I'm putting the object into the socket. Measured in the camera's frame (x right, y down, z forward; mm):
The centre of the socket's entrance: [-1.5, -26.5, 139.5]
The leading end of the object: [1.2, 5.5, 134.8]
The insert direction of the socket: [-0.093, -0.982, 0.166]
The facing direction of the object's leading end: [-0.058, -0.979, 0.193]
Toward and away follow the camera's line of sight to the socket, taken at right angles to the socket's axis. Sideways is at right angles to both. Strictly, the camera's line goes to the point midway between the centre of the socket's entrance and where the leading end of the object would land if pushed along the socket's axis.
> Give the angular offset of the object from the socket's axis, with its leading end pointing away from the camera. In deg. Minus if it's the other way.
2
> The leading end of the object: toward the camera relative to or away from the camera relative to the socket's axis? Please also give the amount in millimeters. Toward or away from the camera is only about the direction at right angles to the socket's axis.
1 mm away
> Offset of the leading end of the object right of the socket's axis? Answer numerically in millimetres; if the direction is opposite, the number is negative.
0
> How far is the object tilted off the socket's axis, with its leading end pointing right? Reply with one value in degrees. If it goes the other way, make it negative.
2
